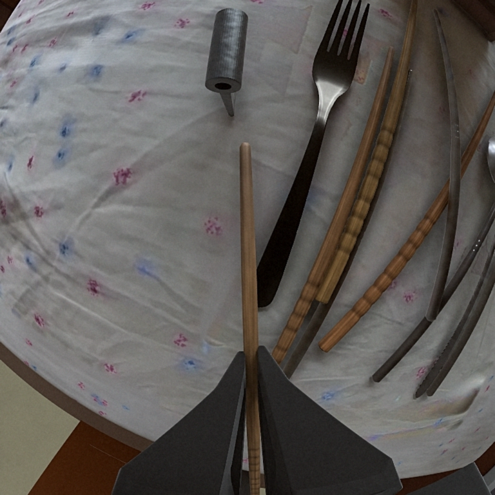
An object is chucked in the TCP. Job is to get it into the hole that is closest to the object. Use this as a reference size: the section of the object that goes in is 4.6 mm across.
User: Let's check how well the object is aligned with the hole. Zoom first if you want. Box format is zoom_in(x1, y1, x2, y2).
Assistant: zoom_in(150, 50, 350, 250)
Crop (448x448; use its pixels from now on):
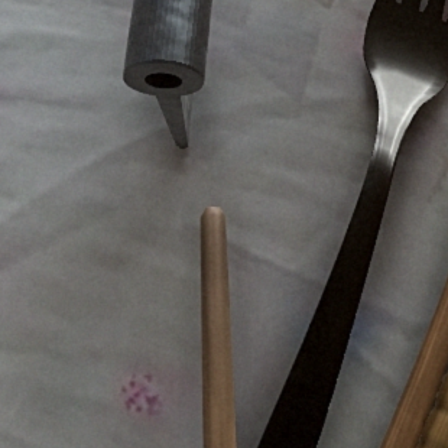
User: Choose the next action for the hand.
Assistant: Tilt the object's rear end 6 degrees left, pivoting on its leading end. Move the object 9.7 mm left and 3.4 mm away from the camera. Then slide it straight in.
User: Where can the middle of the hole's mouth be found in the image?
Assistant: [163, 80]
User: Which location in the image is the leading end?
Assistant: [212, 208]
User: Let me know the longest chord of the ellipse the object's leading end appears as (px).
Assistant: 26 px
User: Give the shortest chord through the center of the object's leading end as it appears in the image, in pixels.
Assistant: 5 px
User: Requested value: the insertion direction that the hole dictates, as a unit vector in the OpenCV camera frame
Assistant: [0.07, -0.98, -0.17]
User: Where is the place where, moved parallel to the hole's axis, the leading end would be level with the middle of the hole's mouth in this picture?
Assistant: [223, 76]
